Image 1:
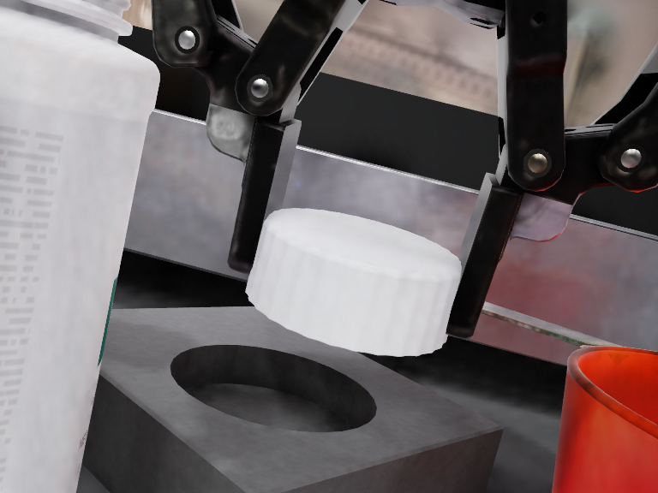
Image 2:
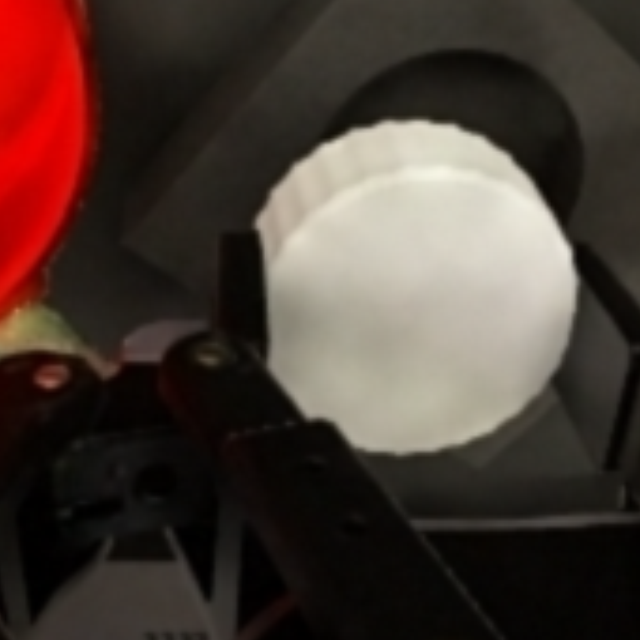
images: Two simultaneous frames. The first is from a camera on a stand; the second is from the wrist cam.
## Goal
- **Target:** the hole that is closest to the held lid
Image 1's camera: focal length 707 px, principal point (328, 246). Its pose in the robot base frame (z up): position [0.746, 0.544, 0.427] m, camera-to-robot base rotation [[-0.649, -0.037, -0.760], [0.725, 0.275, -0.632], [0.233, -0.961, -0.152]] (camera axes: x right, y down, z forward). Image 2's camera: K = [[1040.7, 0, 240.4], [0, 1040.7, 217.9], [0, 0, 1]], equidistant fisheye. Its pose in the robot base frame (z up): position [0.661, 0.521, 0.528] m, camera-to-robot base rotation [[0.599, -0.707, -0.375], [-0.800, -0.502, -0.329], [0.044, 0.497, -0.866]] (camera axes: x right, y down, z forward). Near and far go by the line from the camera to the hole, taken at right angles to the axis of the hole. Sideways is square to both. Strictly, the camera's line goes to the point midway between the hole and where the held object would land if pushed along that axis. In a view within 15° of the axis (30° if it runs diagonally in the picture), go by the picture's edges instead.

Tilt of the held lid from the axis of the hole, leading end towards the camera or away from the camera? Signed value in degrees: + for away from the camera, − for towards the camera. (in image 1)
5.4
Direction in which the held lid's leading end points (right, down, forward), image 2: [-0.03, -0.41, 0.91]
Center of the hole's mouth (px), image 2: (450, 182)
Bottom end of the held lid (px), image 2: (400, 266)
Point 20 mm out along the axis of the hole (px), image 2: (475, 238)
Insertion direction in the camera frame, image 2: [-0.04, -0.50, 0.87]

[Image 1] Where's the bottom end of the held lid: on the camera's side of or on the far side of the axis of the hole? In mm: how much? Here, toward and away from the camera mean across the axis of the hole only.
3.4 mm to the far side
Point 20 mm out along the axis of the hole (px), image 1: (293, 307)

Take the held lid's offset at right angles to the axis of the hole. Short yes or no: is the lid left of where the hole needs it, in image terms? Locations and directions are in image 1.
No

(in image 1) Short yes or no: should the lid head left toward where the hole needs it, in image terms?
Yes
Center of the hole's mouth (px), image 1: (275, 383)
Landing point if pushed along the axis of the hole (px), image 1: (326, 390)
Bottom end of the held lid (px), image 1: (346, 310)
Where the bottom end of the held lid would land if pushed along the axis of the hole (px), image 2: (380, 202)
